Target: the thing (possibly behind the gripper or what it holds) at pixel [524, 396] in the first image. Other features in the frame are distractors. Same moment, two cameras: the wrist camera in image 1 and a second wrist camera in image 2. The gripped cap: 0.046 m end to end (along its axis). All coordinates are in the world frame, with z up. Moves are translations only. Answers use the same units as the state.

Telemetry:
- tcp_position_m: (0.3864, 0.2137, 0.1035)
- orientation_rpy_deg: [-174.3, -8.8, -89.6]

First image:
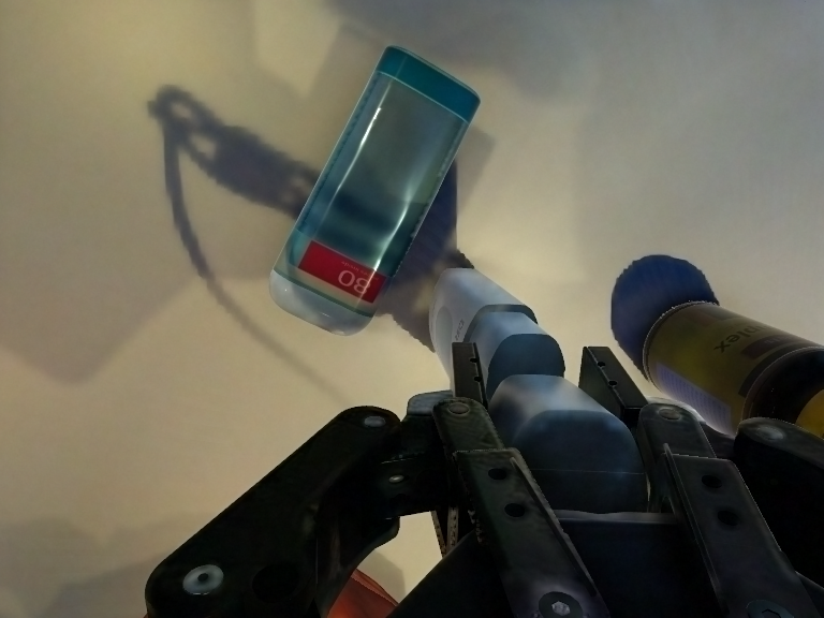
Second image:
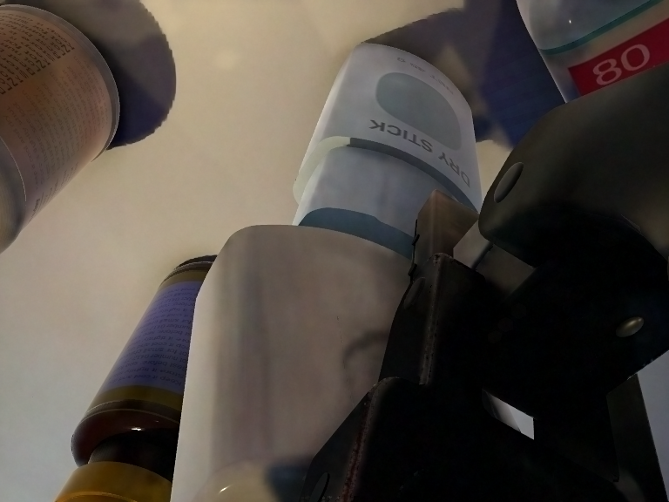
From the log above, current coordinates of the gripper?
(0.3864, 0.2137, 0.1035)

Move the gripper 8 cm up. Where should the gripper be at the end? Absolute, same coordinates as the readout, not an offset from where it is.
(0.3864, 0.2137, 0.1835)
